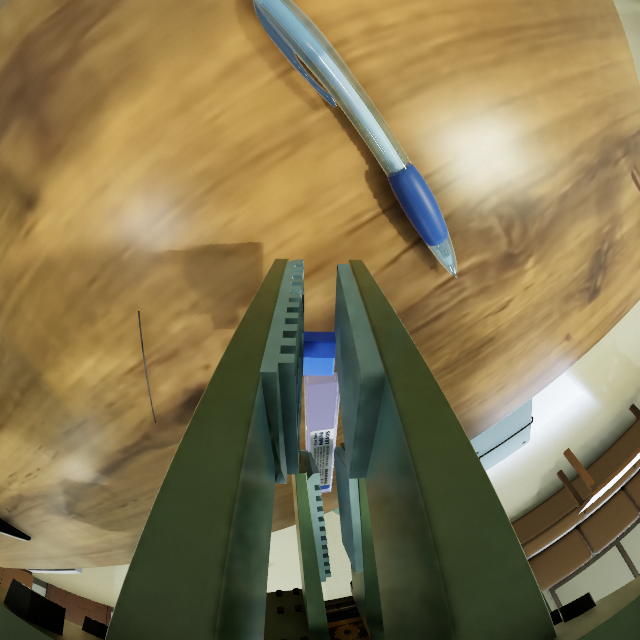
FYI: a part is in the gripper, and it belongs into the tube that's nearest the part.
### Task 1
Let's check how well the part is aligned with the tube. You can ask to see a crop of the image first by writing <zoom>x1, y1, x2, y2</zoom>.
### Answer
<zoom>270, 310, 370, 410</zoom>
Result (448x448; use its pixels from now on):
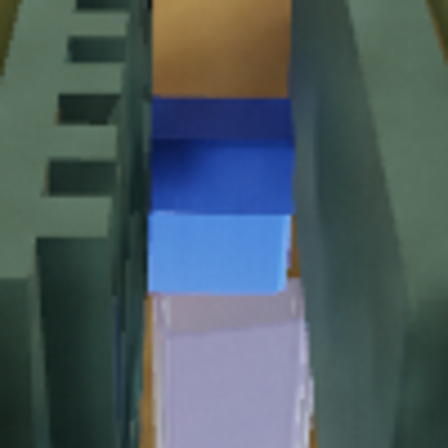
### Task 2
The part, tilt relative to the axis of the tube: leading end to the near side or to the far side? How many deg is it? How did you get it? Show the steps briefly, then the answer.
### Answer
If it were straight, the part would be seen about 49° from end-on
It's seen about 47° from end-on
Its tail end leans 49 - 47 = 2° to the near side, so its leading end points to the far side
Final answer: Far side, 2 deg
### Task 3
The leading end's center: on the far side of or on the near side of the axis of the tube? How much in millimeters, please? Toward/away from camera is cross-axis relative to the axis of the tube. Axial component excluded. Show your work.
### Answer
Leading end at [211, 277], tube at [235, 307]
Gap along the axis ≈ 4.2 mm
Pushed straight in, it lands at [211, 325]
Its miss has a component of 17.8 px to the near side
Scale that way ≈ 10.19 px/mm
Offset = 17.8 / 10.19 = 1.7 mm
Final answer: Near side, 1.7 mm
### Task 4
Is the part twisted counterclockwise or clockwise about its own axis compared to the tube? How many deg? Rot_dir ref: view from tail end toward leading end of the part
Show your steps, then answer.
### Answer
Across its leading end, its midline runs from [138, 276] to [285, 277]
Matched to the tube, that would run from [139, 285] to [283, 268]
So it's rolled about 10° clockwise
Final answer: Clockwise, 10 deg
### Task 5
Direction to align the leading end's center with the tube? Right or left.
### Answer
Right
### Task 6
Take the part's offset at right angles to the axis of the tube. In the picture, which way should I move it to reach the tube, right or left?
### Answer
right
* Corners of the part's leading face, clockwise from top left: [139, 257], [284, 258], [286, 296], [137, 295]
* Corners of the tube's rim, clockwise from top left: [160, 297], [298, 281], [311, 317], [168, 334]
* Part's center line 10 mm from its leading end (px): [214, 154]
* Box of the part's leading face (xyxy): [137, 257, 286, 296]
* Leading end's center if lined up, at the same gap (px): [236, 259]
